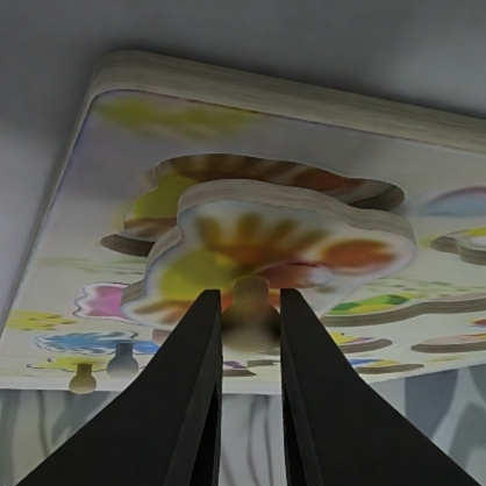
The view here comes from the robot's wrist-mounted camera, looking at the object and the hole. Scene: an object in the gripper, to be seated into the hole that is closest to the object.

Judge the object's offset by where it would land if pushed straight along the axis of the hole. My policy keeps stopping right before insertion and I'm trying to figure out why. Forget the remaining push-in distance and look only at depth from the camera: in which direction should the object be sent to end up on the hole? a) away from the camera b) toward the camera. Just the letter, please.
b

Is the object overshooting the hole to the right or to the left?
right

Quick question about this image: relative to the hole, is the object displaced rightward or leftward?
It's displaced rightward.

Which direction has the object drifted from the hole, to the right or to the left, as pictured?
It has drifted to the right.

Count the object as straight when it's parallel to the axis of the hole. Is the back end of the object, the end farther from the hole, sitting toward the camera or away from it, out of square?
Toward the camera
